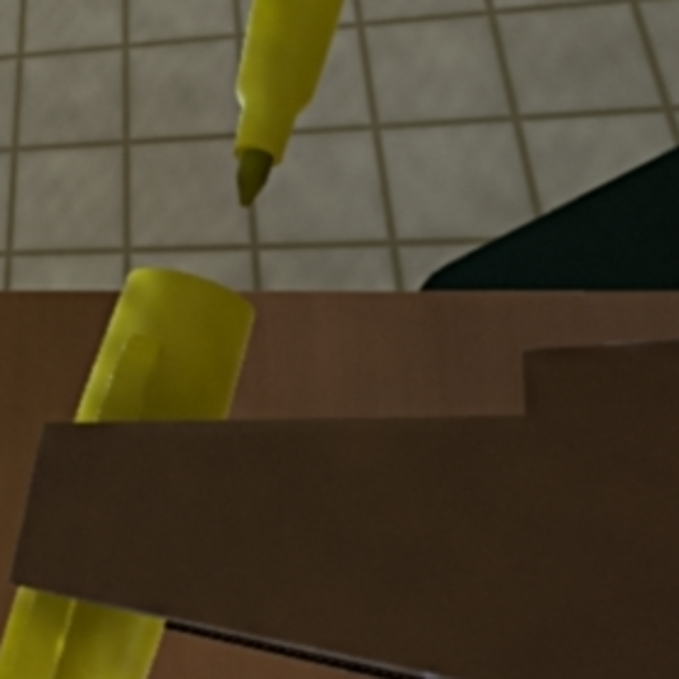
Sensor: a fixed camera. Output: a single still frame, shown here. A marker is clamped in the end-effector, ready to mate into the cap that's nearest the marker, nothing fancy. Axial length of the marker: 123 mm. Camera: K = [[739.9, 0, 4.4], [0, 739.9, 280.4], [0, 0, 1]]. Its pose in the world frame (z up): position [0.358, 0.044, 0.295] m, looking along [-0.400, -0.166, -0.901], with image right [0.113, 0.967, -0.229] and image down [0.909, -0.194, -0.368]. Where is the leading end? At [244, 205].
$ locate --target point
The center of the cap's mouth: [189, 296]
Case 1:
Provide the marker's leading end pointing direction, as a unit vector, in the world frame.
[0.90, -0.44, -0.06]
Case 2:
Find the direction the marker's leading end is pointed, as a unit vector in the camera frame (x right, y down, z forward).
[-0.31, 0.92, -0.23]
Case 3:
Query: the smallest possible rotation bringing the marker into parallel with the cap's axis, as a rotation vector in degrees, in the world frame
[-1, -2, -2]
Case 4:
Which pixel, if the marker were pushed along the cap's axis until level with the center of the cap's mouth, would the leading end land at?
[212, 309]
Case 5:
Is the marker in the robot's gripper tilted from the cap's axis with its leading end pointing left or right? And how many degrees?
2.5° right
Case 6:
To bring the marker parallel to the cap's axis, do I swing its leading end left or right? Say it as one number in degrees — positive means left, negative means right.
2.5
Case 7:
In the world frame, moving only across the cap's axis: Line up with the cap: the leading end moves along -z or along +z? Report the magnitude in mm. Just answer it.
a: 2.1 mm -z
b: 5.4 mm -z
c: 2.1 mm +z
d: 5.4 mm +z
c
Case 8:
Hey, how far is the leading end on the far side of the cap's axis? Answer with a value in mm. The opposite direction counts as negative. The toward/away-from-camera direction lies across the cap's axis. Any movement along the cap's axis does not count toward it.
1.9
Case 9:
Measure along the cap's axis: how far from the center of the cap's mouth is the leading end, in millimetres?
12.5 mm
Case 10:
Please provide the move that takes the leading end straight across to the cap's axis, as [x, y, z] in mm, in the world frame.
[-1.1, -2.1, 2.1]
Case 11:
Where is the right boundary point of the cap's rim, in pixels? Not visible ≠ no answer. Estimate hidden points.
[246, 313]
